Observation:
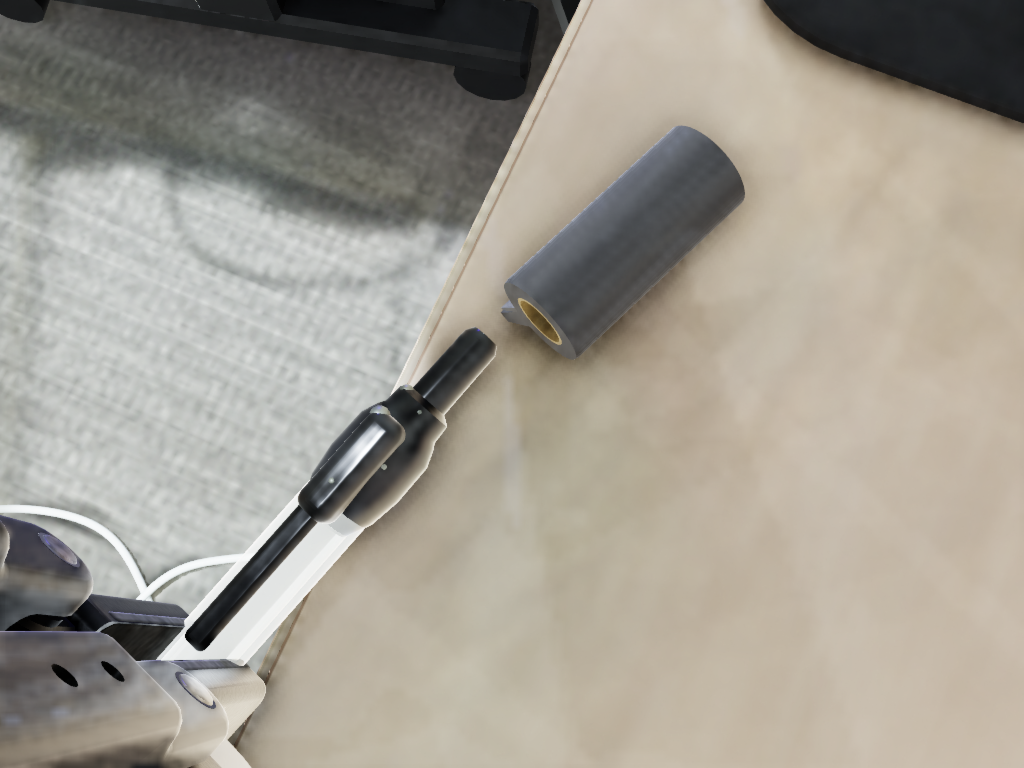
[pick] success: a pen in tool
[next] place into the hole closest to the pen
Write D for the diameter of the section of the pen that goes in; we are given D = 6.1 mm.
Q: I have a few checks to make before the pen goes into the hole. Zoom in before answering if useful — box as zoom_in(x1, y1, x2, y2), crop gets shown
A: zoom_in(310, 200, 600, 490)
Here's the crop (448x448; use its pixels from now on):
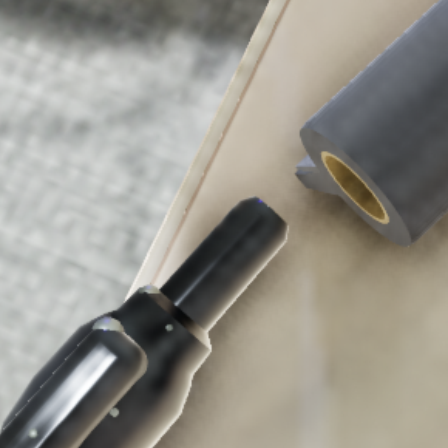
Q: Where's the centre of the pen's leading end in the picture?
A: (273, 209)
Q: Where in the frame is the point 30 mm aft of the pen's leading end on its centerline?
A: (64, 445)
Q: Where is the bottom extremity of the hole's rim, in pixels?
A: (383, 219)
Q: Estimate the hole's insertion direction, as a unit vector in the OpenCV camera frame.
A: [0.72, -0.68, 0.16]
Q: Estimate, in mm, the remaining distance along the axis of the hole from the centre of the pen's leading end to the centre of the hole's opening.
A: 7 mm
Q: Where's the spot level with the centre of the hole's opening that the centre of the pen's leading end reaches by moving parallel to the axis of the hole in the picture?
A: (324, 162)
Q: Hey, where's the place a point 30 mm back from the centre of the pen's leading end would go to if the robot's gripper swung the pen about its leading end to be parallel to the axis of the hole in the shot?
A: (39, 425)
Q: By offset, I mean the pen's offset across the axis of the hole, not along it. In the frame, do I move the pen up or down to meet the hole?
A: down
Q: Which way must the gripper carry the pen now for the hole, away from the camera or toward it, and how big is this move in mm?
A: Toward the camera, 2 mm.
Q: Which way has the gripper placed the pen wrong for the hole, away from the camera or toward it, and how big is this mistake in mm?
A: Away from the camera, 2 mm.
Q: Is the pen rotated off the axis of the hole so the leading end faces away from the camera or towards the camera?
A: towards
